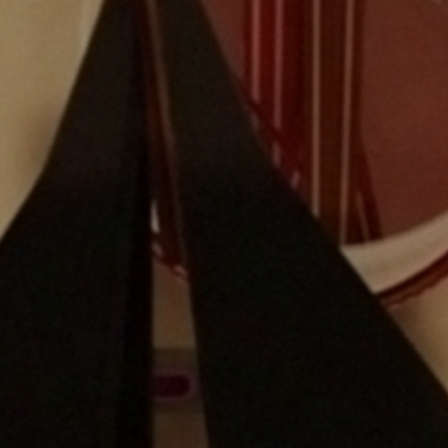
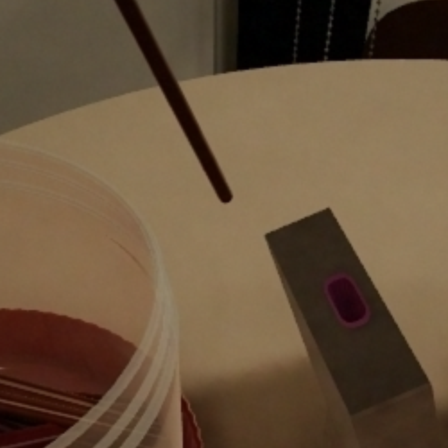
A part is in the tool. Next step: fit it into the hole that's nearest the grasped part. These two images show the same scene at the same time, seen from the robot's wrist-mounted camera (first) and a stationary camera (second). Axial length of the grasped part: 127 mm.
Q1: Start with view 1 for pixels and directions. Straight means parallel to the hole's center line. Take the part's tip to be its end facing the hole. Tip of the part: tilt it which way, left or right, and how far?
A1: 2° to the right
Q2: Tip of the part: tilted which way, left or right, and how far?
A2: 2° to the left
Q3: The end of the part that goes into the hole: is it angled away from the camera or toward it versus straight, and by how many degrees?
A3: Toward the camera, 4°
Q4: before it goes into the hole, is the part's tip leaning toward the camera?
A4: yes
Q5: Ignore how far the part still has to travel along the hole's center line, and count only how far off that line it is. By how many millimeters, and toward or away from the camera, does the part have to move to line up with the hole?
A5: 8.4 mm toward the camera.
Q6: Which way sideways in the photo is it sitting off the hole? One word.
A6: right
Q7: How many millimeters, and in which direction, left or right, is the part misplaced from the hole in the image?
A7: 6.9 mm, right
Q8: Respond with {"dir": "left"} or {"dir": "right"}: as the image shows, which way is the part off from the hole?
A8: {"dir": "right"}
